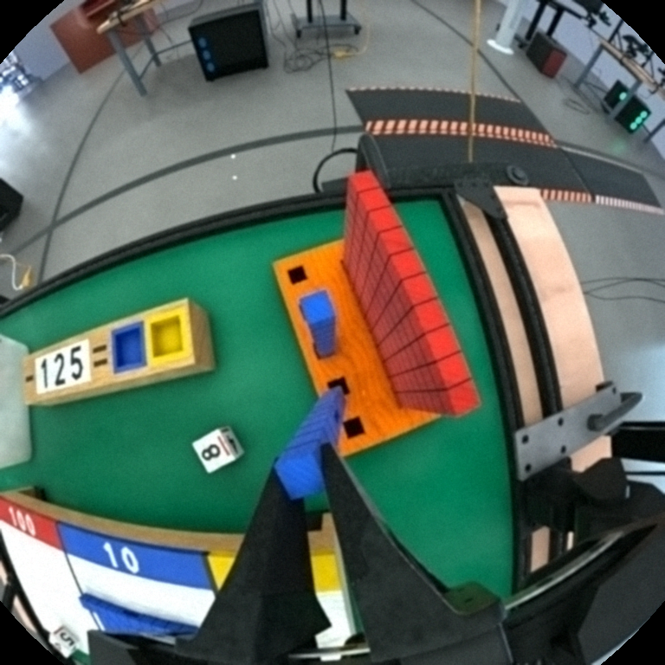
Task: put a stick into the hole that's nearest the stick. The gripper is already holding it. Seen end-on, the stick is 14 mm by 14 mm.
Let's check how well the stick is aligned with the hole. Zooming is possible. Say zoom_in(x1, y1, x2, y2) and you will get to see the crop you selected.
zoom_in(290, 360, 390, 460)
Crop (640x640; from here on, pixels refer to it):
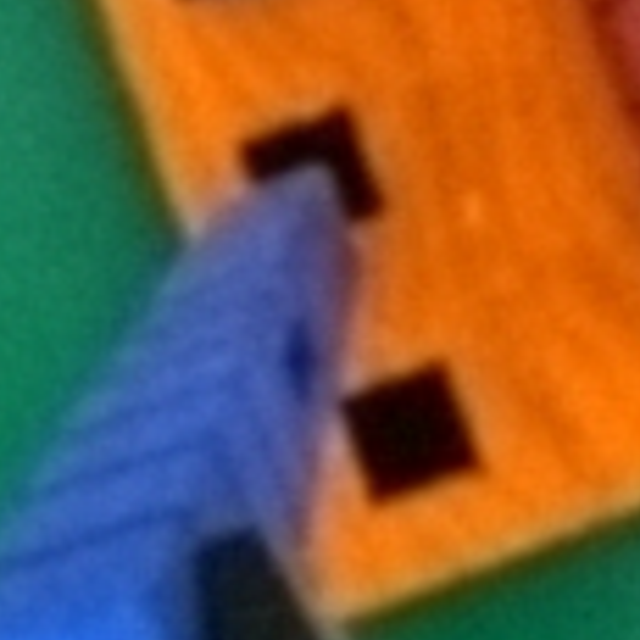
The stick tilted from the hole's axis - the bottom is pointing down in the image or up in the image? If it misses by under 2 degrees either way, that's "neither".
Up
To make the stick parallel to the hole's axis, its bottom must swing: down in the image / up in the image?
Down
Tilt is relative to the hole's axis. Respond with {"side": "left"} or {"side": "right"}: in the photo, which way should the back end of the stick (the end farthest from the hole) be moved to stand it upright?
{"side": "right"}
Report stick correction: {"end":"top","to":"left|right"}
{"end":"top","to":"right"}
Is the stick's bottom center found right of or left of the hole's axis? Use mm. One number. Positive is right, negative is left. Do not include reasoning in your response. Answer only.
-3.0
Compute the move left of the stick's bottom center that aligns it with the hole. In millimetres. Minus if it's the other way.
-3.0
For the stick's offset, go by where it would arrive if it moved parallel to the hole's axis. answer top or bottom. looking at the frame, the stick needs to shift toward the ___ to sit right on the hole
top
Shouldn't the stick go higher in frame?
Yes
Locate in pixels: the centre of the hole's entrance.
(312, 177)
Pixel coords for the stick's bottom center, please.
(290, 234)
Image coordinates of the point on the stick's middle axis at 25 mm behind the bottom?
(272, 278)
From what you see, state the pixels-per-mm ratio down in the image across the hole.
7.6
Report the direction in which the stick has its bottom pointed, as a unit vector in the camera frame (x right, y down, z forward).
[0.09, 0.02, 1.00]
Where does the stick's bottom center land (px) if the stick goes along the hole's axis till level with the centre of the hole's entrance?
(290, 233)
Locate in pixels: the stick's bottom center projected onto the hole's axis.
(315, 175)
